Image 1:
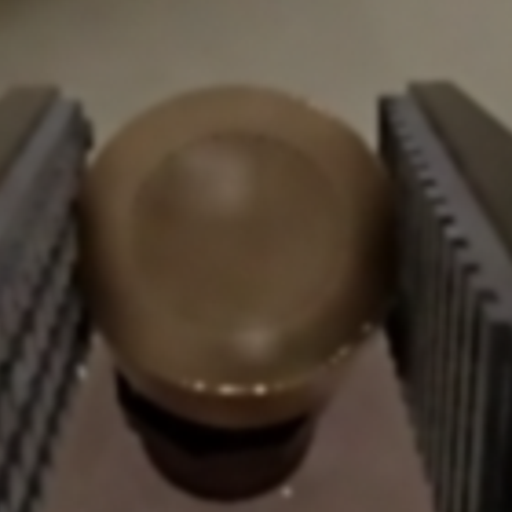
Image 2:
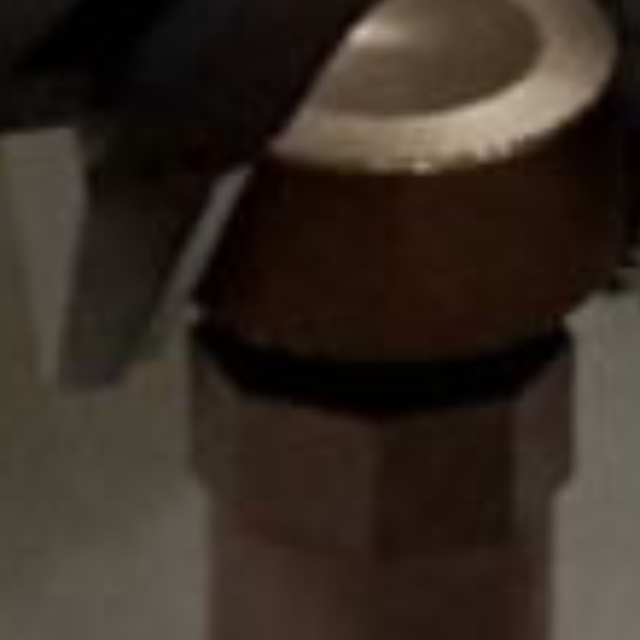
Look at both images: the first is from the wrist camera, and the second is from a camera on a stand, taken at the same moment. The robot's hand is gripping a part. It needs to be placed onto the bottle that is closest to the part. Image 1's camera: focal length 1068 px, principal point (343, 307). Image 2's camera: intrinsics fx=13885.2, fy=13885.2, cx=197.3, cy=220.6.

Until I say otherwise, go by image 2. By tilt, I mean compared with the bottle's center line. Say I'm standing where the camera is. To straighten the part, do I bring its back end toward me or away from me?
Away
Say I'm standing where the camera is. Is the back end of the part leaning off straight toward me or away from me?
Toward
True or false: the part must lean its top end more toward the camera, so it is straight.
False
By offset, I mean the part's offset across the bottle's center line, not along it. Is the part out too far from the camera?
Yes
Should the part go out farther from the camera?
No
